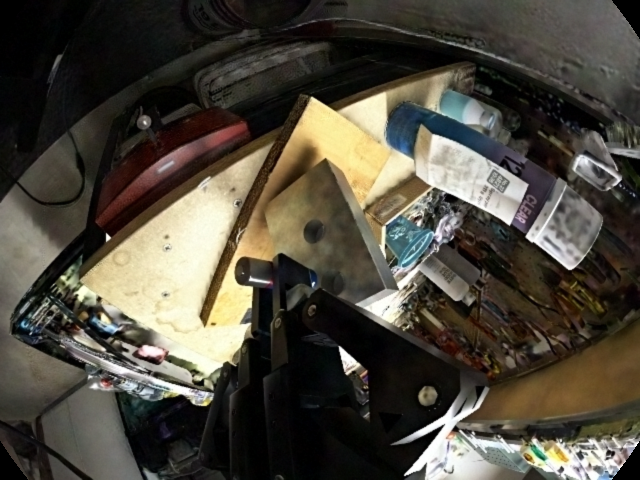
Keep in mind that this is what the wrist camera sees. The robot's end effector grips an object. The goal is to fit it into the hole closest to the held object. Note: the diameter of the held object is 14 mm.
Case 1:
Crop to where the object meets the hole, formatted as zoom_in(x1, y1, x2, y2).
zoom_in(230, 170, 390, 330)
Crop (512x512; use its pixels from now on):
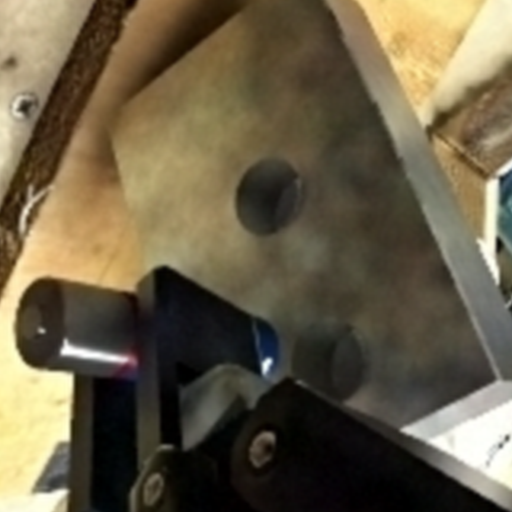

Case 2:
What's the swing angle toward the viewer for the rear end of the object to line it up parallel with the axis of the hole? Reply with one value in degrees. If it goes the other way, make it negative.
4

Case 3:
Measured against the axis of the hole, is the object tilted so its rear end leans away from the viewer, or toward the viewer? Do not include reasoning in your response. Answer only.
away

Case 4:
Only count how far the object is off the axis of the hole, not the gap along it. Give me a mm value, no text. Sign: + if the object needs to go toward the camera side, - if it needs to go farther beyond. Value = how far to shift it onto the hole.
5.0

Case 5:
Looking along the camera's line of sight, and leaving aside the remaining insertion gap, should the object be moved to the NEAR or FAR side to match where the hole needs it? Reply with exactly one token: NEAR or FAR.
NEAR
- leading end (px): (252, 353)
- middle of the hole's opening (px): (328, 362)
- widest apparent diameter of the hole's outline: 88 px
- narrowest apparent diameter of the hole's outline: 75 px
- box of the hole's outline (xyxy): [291, 318, 366, 406]
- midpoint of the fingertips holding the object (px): (162, 331)
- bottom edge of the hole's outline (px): (322, 406)
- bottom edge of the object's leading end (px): (248, 389)
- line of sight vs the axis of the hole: 32 deg
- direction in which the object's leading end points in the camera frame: [0.61, 0.20, 0.76]
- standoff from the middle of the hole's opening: 19.0 mm
